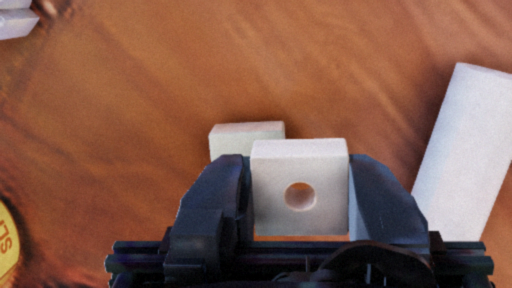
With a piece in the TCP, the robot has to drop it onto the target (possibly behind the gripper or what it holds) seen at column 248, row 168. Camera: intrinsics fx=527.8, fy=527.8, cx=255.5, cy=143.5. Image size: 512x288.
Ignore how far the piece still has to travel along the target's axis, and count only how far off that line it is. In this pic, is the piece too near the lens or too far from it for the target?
Too near
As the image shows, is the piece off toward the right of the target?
Yes
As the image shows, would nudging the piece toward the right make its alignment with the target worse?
Yes
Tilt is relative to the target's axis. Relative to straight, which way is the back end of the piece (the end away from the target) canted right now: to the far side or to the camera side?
Far side
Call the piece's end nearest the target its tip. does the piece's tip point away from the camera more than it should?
no
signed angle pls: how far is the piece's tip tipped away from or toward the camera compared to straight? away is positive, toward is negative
-6°
